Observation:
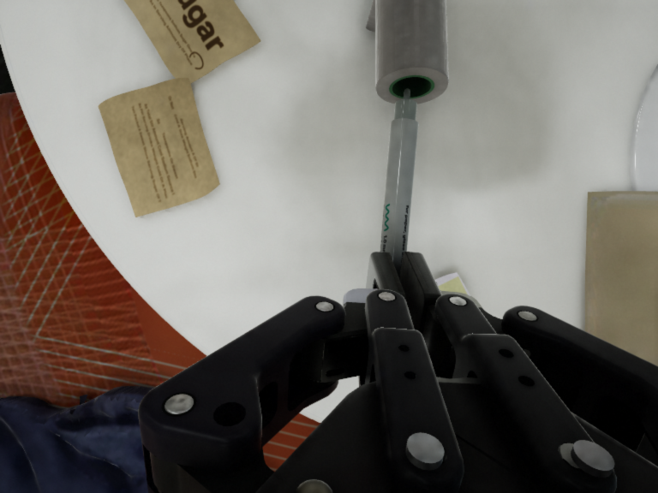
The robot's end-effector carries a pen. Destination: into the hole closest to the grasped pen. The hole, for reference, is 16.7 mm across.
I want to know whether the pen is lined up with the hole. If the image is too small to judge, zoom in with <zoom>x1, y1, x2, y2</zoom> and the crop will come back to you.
<zoom>310, 20, 460, 170</zoom>
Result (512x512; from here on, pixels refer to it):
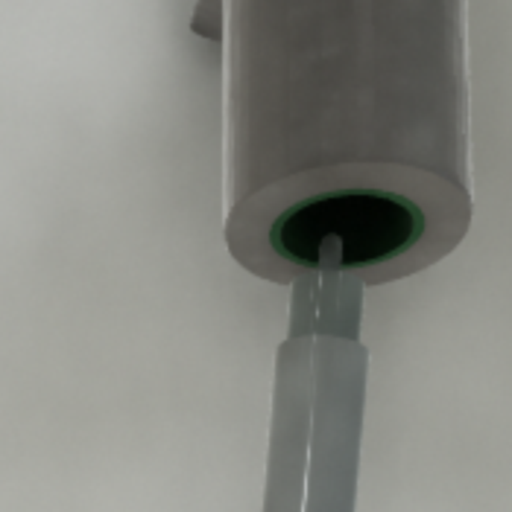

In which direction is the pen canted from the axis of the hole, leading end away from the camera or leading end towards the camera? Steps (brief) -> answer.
Leading end at (332, 234)
30 mm back along its center line: (311, 468)
If it were straight, that would be at (335, 462)
The difference has a component of 5.9 px away from the camera
At about 2.97 px/mm, that's 5.9 / 2.97 = 2.0 mm
Its tail end leans asin(2.0 / 30) = 4° that way, so its leading end points towards the camera
Answer: Towards

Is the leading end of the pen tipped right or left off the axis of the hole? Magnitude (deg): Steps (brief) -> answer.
Leading end at (332, 234)
30 mm back along its center line: (311, 468)
If it were straight, that would be at (335, 462)
The difference has a component of 24.2 px left
At about 8.31 px/mm, that's 24.2 / 8.31 = 2.9 mm
Its tail end leans asin(2.9 / 30) = 6° that way, so its leading end points right
Answer: 6 degrees right

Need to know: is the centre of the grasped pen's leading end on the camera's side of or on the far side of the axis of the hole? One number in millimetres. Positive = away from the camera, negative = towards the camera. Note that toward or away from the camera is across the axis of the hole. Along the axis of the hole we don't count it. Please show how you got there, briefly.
Leading end at (332, 234), hole at (346, 231)
Gap along the axis ≈ 2.1 mm
Pushed straight in, it lands at (332, 219)
Its miss has a component of 13.3 px towards the camera
Scale that way ≈ 4.17 px/mm
Offset = 13.3 / 4.17 = 3.2 mm
Answer: -3.2
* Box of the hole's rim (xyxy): [280, 194, 413, 264]
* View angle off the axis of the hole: 61 degrees
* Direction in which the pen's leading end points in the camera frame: [0.10, -0.99, 0.07]
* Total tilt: 7 degrees
